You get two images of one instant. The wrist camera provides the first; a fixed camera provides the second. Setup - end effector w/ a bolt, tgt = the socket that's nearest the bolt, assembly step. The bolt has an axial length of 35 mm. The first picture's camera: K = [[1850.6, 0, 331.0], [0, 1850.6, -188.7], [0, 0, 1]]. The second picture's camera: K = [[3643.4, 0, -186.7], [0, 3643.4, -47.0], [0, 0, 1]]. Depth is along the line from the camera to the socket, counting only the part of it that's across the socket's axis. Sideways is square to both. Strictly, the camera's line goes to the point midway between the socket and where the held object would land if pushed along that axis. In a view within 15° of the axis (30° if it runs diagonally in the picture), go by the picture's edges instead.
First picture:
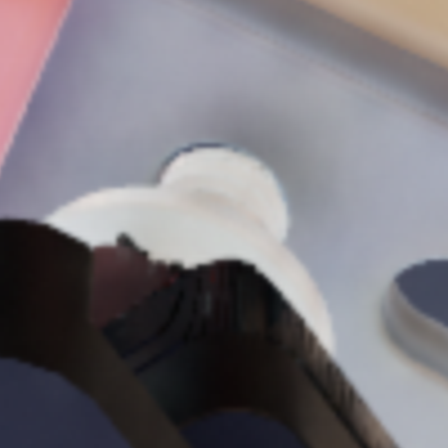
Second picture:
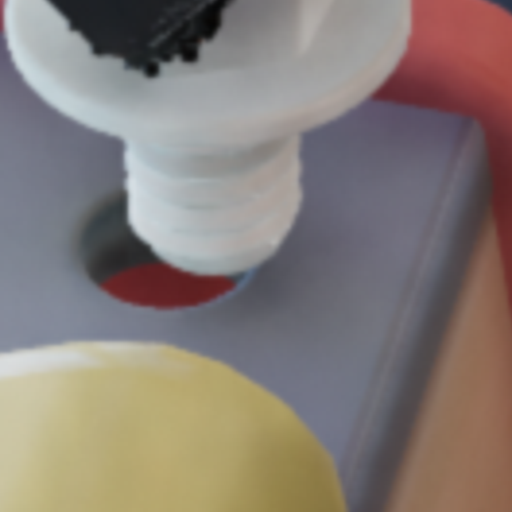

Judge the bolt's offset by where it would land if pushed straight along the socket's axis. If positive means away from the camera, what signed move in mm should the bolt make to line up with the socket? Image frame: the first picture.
+5 mm

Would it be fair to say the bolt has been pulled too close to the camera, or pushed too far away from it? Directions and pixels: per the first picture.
pulled
